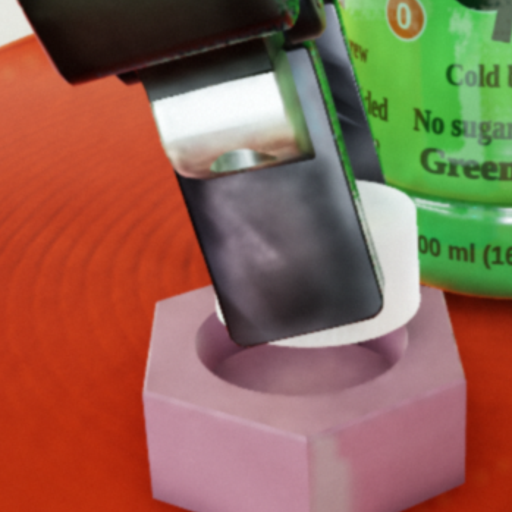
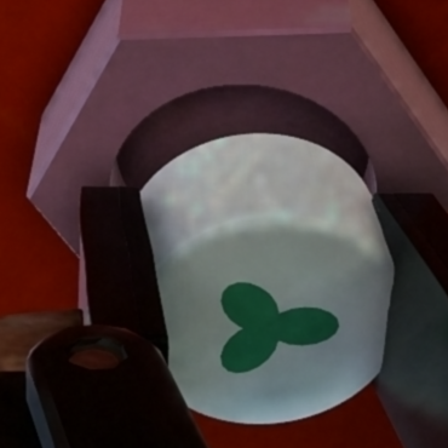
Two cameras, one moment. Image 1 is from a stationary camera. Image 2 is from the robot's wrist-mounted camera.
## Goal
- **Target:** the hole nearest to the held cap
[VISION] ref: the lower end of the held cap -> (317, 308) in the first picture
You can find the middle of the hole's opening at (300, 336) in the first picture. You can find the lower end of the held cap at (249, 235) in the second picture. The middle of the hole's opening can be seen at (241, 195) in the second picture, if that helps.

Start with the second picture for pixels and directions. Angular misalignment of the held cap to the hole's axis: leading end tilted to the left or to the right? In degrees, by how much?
left, 7°
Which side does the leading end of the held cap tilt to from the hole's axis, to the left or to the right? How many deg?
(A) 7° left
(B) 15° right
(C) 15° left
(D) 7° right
A
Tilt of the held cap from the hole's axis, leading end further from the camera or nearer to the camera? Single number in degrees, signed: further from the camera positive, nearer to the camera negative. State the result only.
1
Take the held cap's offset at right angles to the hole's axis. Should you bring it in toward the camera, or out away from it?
In toward the camera
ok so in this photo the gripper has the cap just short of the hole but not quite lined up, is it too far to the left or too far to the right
too far to the right
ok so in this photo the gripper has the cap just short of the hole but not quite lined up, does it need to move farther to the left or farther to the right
farther to the left
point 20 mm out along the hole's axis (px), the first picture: (295, 217)
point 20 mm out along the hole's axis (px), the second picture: (243, 306)
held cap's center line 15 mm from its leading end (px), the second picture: (268, 319)
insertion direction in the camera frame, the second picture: [0.11, -0.49, 0.87]
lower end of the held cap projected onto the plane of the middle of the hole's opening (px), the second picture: (248, 213)
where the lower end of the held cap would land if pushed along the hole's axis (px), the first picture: (318, 333)
